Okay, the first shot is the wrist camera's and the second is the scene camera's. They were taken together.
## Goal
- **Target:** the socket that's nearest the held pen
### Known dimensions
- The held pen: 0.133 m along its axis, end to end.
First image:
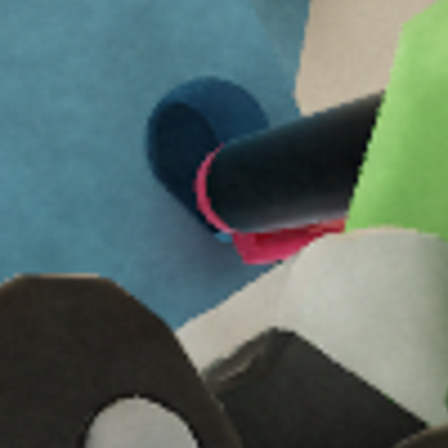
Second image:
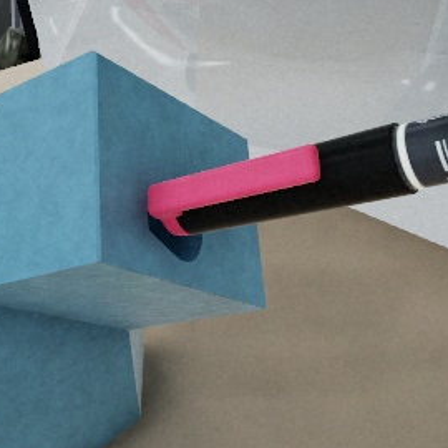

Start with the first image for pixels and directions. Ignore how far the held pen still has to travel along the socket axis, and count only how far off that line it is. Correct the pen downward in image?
No
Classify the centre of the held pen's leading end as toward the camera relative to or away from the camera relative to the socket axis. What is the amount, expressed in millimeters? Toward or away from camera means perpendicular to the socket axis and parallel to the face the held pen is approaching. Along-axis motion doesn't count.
0 mm
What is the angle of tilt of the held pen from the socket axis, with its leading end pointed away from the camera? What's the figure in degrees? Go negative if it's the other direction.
-3
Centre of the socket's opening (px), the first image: [216, 156]
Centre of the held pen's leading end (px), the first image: [240, 202]
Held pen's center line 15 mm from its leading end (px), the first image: [303, 187]
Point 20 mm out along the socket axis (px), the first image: [289, 130]
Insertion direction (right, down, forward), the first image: [-0.49, 0.23, 0.84]
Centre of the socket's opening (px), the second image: [176, 221]
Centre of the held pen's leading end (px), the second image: [168, 208]
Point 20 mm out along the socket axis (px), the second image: [266, 198]
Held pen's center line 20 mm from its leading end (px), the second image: [260, 187]
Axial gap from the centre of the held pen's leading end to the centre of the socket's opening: 2 mm
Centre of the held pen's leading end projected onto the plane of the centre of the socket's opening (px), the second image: [158, 211]
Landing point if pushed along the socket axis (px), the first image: [232, 204]
